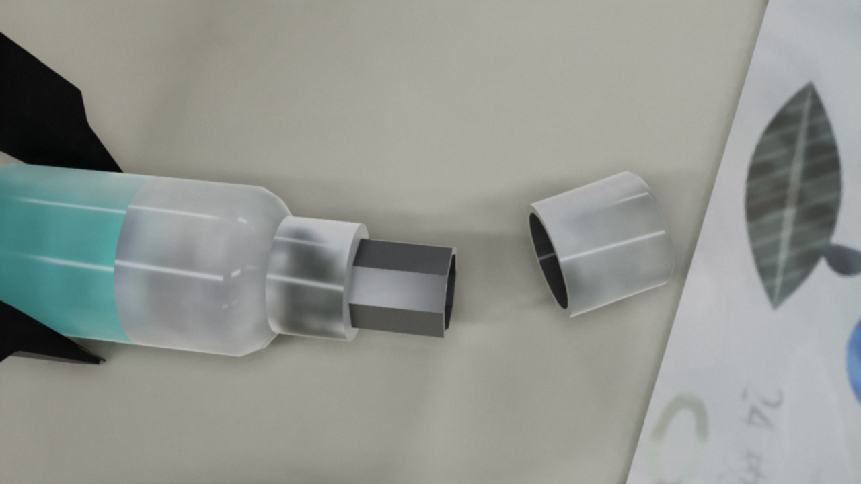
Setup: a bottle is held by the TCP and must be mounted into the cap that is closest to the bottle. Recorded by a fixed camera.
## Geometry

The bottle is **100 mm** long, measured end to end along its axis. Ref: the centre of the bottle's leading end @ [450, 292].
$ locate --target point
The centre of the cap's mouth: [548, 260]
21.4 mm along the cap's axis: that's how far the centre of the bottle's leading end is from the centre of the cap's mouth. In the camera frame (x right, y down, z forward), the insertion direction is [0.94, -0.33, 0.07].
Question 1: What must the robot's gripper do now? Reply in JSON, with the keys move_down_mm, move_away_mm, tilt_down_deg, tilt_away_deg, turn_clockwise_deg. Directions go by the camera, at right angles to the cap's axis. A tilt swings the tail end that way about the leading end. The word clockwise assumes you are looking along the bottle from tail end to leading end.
{"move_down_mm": 0.6, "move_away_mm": -0.6, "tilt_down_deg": 25, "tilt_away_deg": -10, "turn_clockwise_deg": 0}
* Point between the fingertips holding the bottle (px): [121, 281]
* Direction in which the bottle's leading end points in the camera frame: [0.99, 0.10, -0.13]
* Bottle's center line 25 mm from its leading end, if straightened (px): [335, 332]
